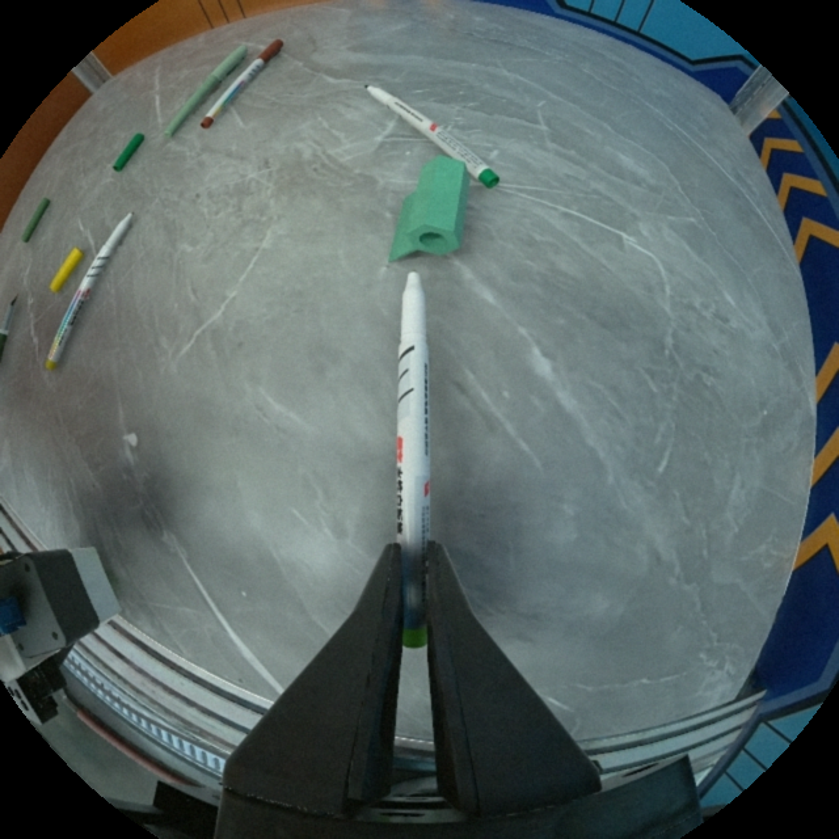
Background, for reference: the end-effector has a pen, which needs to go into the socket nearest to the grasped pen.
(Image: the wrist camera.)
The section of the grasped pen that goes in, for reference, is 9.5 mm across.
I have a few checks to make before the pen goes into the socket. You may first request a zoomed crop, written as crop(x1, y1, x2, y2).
crop(330, 190, 520, 380)
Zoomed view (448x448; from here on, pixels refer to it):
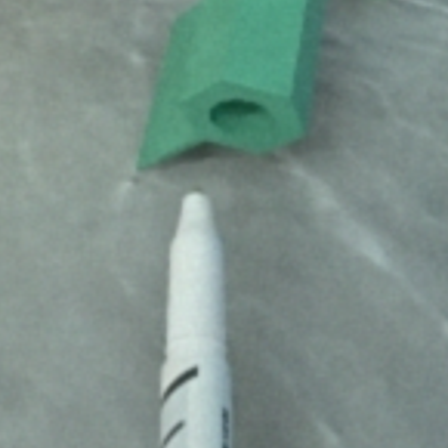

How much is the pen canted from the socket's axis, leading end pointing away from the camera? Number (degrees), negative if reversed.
8

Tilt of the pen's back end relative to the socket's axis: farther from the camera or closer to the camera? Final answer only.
Closer

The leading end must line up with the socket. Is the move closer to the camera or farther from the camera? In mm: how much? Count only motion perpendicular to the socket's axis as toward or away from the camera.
Farther, 0.4 mm

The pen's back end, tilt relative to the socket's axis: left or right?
Right

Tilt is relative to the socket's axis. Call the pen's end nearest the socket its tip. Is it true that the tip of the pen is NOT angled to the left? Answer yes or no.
no

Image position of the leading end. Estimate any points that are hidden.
(197, 188)

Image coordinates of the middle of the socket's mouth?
(242, 119)

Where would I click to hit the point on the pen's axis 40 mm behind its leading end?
(195, 418)

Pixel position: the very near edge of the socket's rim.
(246, 100)

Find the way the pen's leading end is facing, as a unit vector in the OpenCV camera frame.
[0.00, -0.98, 0.20]

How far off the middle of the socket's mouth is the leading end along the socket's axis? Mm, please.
15.7 mm

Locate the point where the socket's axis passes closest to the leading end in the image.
(228, 195)

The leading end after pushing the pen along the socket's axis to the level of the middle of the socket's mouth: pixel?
(212, 112)
